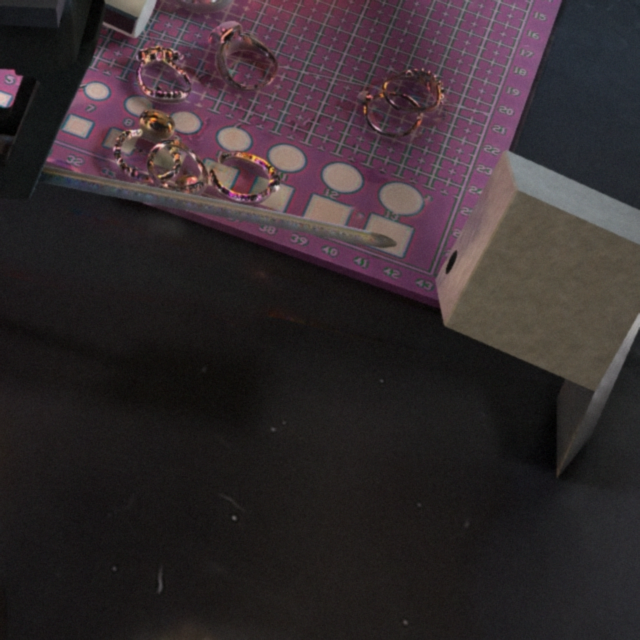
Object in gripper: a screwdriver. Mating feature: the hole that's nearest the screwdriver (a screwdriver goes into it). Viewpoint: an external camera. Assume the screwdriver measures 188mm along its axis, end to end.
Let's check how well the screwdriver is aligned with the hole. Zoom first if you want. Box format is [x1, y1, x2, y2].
[290, 100, 530, 340]
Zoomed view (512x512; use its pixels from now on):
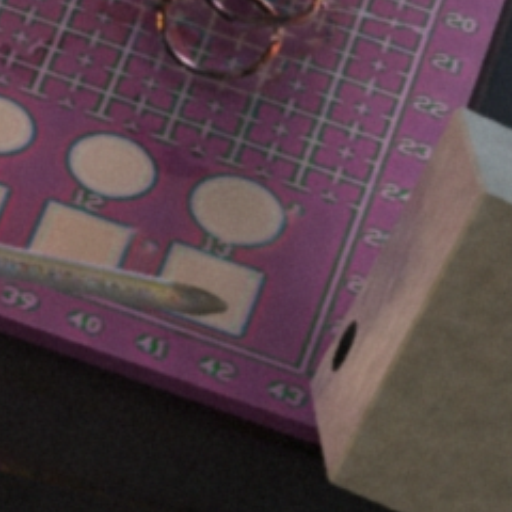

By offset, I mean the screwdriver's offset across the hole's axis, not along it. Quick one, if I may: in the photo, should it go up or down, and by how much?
Up, 1.6 mm

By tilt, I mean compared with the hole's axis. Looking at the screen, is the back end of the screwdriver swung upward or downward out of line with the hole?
downward

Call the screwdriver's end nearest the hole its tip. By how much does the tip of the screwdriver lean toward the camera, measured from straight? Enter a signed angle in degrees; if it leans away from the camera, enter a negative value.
15°

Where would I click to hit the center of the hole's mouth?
(344, 345)

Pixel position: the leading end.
(228, 308)

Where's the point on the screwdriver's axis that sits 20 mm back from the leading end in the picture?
(77, 275)

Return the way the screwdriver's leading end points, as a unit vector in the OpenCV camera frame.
[0.97, 0.22, -0.07]

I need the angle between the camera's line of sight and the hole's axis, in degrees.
77°

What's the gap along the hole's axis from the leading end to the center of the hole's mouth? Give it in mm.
16.2 mm

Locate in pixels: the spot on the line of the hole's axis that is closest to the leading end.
(233, 296)

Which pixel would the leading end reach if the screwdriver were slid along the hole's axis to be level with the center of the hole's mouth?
(339, 357)
